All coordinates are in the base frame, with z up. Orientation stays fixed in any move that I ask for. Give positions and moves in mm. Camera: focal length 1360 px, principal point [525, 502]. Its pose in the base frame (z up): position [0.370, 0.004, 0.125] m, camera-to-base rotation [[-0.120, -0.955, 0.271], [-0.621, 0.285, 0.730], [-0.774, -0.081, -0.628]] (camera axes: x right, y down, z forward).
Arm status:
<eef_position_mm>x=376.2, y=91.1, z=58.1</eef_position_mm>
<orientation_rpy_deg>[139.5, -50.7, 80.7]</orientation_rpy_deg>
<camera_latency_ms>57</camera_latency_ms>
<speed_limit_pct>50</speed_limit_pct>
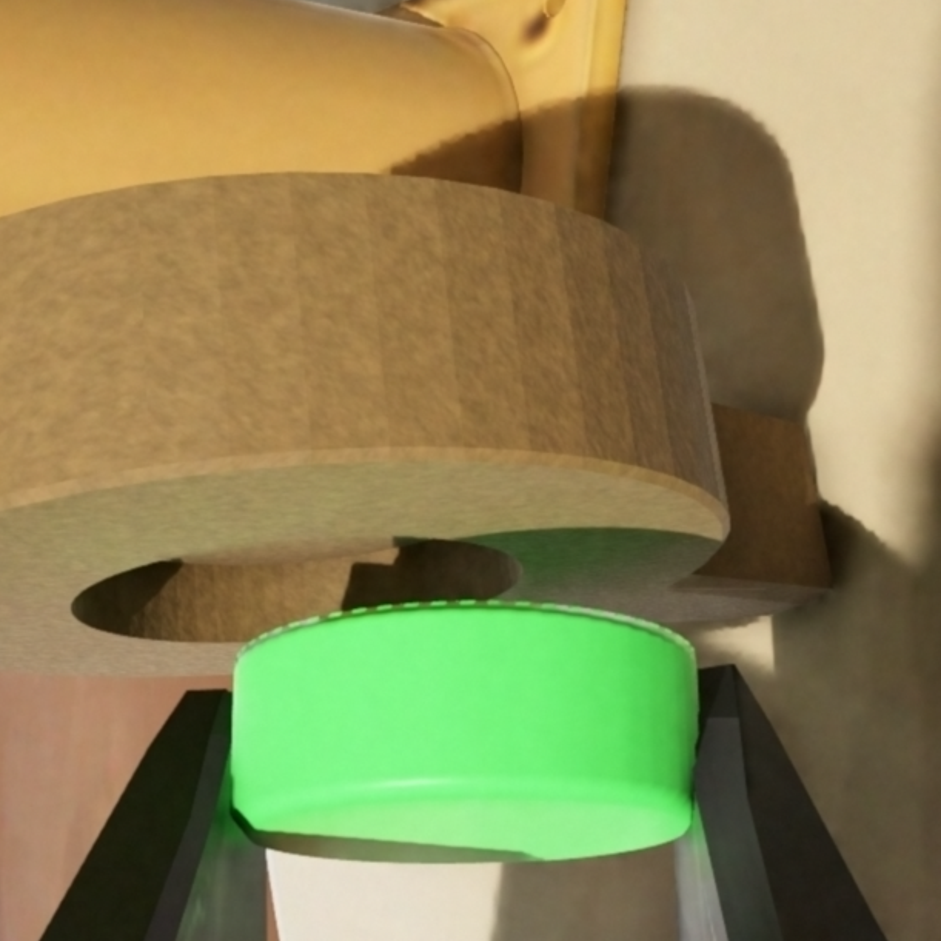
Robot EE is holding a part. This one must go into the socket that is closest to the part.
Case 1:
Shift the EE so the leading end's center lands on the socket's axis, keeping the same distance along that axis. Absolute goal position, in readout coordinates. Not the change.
x=376.2, y=103.2, z=64.0
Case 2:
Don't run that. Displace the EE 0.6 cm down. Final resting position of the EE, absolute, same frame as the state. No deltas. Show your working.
Now at x=376.2, y=91.1, z=58.1
Move by x=0.0, y=0.0, z=-6.0
x: 376.2 + 0.0 = 376.2
y: 91.1 + 0.0 = 91.1
z: 58.1 - 6.0 = 52.1
Answer: x=376.2, y=91.1, z=52.1
